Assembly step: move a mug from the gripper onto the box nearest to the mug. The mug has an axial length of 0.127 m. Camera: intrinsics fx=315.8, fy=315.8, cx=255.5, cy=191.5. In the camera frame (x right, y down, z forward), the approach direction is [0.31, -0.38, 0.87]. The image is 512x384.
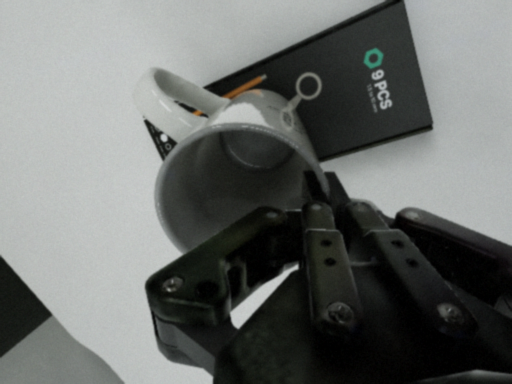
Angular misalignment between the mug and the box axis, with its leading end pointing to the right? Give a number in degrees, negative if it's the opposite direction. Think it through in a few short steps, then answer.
Leading end at (259, 132)
50 mm back along its center line: (254, 154)
If it were straight, that would be at (237, 148)
The difference has a component of 16.5 px to the right
At about 1.37 px/mm, that's 16.5 / 1.37 = 12.0 mm
Its rear end leans asin(12.0 / 50) = 14° that way, so its leading end points to the left
So: -14
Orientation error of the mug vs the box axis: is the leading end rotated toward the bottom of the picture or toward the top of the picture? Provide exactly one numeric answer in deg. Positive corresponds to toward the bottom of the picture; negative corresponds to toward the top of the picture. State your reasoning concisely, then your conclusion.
Leading end at (259, 132)
50 mm back along its center line: (254, 154)
If it were straight, that would be at (237, 148)
The difference has a component of 4.9 px toward the bottom of the picture
At about 1.4 px/mm, that's 4.9 / 1.4 = 3.5 mm
Its rear end leans asin(3.5 / 50) = 4° that way, so its leading end points toward the top of the picture
So: -4
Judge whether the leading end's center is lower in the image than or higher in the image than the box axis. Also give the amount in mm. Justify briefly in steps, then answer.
Leading end at (259, 132), box at (267, 122)
Gap along the axis ≈ 18.2 mm
Pushed straight on, it lands at (265, 128)
Its miss has a component of 6.2 px toward the bottom of the picture
Scale that way ≈ 1.14 px/mm
Offset = 6.2 / 1.14 = 5.4 mm
So: Lower, 5.4 mm
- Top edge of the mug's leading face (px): (259, 89)
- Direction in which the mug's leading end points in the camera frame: [0.08, -0.46, 0.89]
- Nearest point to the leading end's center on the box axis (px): (260, 126)
